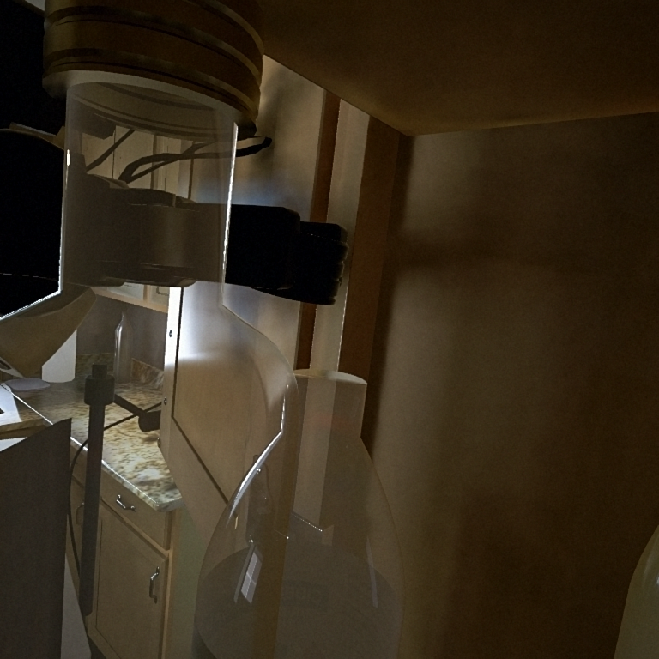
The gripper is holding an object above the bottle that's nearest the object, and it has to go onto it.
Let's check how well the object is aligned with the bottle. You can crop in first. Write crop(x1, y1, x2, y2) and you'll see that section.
crop(160, 130, 460, 430)
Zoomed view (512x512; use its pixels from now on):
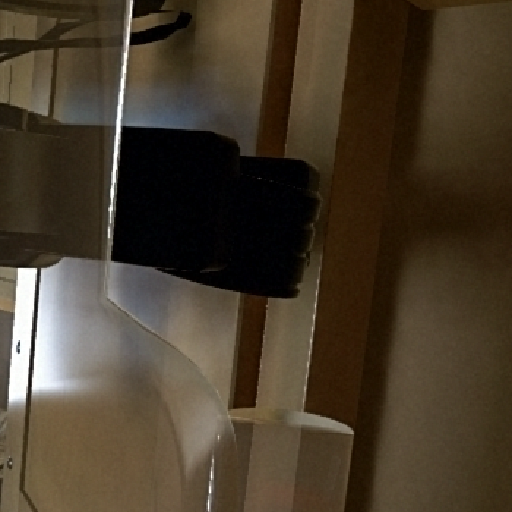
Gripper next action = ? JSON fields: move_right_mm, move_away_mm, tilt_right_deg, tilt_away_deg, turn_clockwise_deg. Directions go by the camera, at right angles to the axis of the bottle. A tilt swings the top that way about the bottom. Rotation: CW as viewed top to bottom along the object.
{"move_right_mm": 14.7, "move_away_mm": -4.6, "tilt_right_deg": -7, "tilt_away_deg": 4, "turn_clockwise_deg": 0}
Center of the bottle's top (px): (285, 424)
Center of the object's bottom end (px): (219, 277)
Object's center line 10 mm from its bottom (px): (231, 223)
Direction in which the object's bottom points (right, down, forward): [-0.24, 0.95, 0.19]
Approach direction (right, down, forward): [-0.11, 0.99, 0.13]
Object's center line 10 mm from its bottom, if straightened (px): (225, 221)
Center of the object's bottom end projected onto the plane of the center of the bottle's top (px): (205, 410)
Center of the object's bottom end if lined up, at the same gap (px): (301, 288)
